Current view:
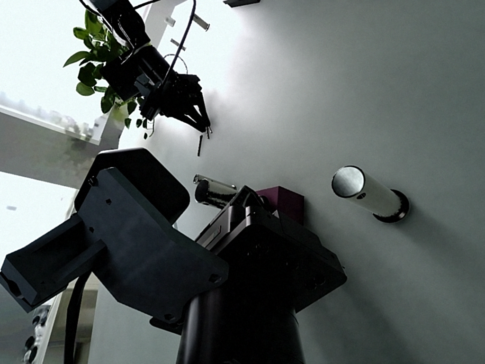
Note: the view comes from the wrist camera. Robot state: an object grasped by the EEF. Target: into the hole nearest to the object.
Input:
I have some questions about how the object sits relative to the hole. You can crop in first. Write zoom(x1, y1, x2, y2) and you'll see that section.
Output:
zoom(160, 140, 290, 270)
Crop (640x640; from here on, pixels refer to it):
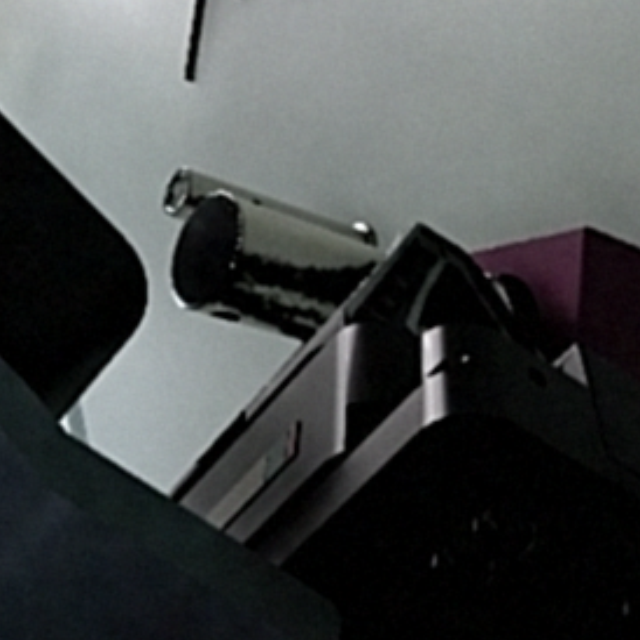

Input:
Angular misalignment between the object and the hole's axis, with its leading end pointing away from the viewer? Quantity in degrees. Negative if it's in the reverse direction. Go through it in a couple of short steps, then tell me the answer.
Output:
Leading end at (477, 337)
50 mm back along its center line: (276, 272)
If it were straight, that would be at (265, 272)
The difference has a component of 9.8 px toward the viewer
At about 2.88 px/mm, that's 9.8 / 2.88 = 3.4 mm
Its rear end leans asin(3.4 / 50) = 4° that way, so its leading end points away from the viewer
Final answer: 4
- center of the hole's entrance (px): (490, 337)
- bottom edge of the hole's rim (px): (471, 402)
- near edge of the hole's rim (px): (535, 351)
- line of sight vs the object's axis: 46 degrees
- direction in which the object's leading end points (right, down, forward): [0.72, 0.29, 0.62]
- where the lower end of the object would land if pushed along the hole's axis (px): (491, 341)
